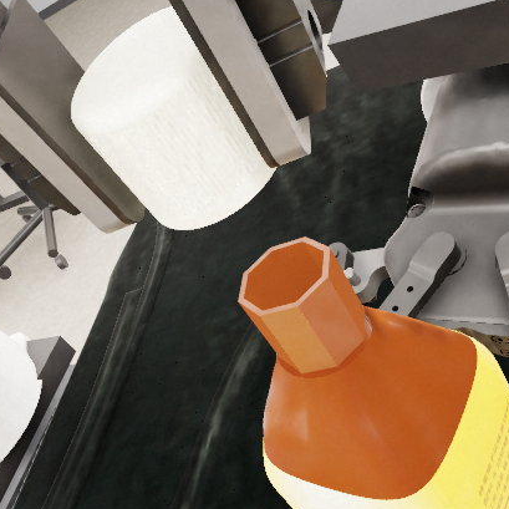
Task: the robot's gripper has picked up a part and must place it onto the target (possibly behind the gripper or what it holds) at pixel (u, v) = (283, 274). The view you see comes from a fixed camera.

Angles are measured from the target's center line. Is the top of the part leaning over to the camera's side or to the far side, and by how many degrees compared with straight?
To the camera's side, 8 degrees.
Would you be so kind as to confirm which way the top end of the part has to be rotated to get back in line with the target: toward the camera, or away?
Away
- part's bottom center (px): (214,170)
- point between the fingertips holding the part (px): (188,138)
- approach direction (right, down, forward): [0.49, 0.61, 0.62]
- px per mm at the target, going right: 4.5
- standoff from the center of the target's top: 30 mm
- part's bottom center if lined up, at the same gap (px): (215,169)
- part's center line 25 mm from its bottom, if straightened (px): (139,53)
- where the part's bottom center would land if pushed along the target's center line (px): (282,275)
